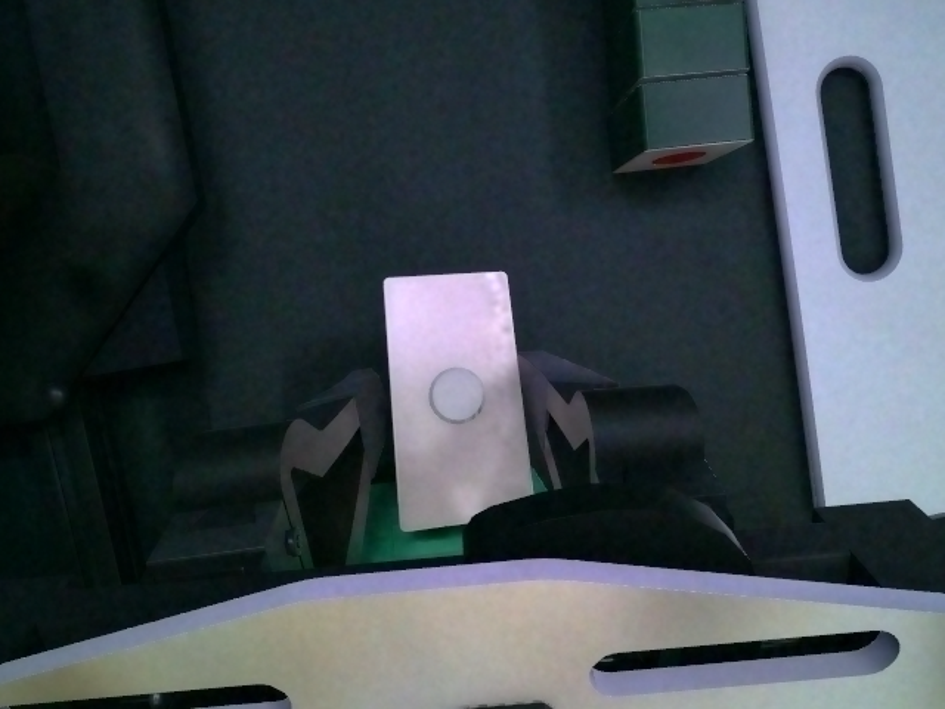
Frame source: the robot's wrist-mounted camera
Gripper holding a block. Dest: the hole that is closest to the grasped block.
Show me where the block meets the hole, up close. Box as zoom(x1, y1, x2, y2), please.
zoom(310, 280, 680, 650)
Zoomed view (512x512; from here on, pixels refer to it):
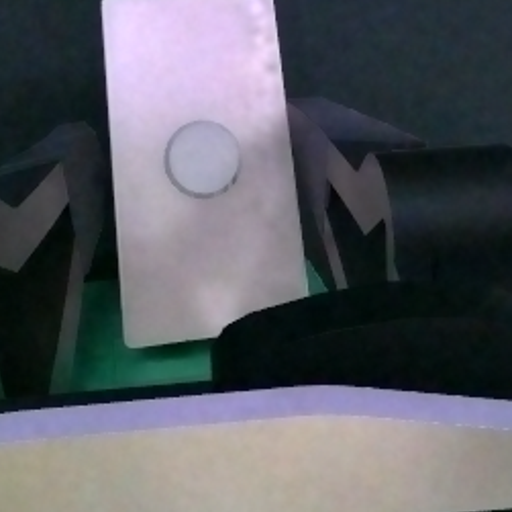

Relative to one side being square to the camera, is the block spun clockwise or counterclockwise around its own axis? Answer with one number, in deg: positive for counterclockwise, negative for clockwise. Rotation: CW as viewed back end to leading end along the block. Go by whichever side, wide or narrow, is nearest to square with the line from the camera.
+5

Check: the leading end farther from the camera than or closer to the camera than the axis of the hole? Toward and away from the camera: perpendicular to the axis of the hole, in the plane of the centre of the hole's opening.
farther

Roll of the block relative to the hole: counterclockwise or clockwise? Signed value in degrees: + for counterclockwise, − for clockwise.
+4

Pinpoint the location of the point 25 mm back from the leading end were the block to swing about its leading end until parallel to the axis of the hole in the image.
(201, 216)

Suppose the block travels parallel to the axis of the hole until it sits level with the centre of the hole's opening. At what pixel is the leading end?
(213, 344)

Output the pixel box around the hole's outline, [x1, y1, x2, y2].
[103, 318, 323, 385]

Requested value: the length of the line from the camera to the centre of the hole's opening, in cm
19.2 cm

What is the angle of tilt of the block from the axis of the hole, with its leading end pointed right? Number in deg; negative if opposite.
-1

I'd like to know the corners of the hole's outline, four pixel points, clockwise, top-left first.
(112, 339), (303, 318), (323, 360), (103, 385)

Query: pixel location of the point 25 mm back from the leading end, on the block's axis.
(203, 213)

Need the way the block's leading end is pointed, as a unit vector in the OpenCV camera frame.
[0.08, 0.99, -0.13]

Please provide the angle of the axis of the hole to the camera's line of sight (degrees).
71

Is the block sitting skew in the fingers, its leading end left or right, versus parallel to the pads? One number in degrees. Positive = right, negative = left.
-1

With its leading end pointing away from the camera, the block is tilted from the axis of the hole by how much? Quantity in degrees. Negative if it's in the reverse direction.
-12

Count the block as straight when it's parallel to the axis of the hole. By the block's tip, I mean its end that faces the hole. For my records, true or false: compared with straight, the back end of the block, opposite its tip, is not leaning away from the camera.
False

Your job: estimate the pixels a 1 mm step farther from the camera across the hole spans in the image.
1.7

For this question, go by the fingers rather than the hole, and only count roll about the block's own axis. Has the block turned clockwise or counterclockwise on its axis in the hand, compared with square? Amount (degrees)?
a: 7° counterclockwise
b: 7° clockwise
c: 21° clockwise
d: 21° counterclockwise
a

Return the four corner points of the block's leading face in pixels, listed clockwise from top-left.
(124, 336), (289, 320), (309, 330), (124, 349)

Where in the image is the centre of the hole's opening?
(211, 349)
